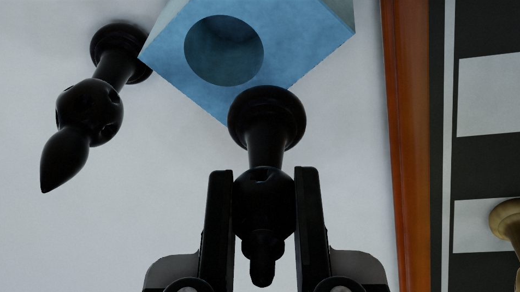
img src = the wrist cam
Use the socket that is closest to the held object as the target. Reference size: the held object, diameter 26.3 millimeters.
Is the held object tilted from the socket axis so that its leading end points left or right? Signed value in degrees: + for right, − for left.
-4

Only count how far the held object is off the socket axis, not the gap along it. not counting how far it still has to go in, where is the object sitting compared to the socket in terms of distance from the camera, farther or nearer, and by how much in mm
farther, 8.5 mm

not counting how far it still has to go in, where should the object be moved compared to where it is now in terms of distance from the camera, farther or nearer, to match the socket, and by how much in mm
nearer, 8.5 mm

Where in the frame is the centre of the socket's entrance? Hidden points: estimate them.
[223, 52]

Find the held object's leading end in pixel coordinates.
[266, 115]

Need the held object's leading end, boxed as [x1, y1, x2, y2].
[228, 83, 305, 145]

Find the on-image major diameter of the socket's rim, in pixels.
81

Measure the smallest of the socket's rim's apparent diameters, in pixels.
70

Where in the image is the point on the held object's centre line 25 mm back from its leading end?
[265, 165]

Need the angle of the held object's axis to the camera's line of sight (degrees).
37

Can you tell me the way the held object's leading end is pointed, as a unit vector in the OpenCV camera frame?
[0.04, -0.65, 0.76]

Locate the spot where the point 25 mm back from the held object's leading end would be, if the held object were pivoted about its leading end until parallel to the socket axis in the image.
[259, 165]

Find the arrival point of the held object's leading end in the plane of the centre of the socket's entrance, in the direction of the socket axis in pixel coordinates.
[271, 83]
